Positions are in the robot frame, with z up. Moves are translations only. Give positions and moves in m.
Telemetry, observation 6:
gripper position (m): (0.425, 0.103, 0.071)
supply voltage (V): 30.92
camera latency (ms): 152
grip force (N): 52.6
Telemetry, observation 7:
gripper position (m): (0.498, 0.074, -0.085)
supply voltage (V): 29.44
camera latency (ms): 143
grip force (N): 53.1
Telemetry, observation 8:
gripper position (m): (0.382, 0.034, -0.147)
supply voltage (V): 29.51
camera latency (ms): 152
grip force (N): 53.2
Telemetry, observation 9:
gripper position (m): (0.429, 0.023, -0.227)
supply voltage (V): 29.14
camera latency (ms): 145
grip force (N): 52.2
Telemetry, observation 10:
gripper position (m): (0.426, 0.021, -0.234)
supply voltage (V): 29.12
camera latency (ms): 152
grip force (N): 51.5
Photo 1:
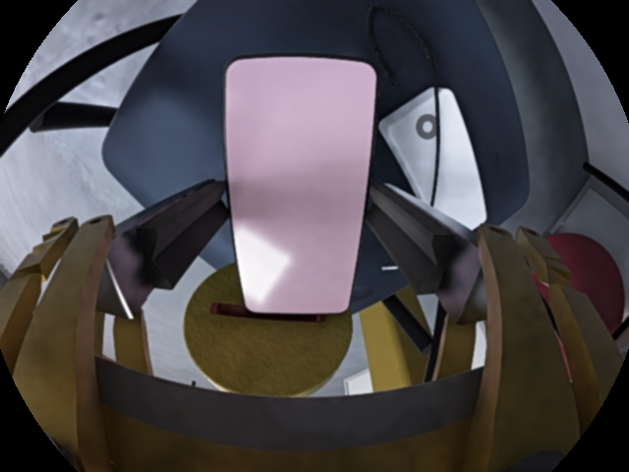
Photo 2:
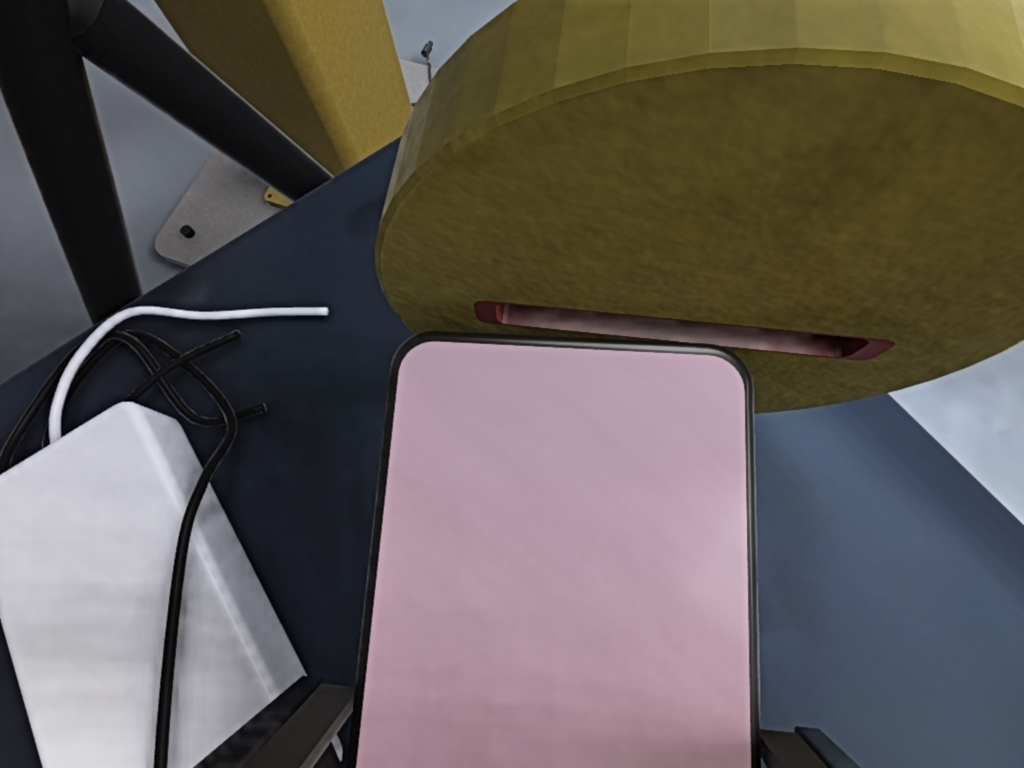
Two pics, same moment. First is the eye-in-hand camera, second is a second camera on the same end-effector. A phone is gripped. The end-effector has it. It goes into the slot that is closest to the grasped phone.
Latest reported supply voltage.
29.12 V

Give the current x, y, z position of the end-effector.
(0.426, 0.021, -0.234)
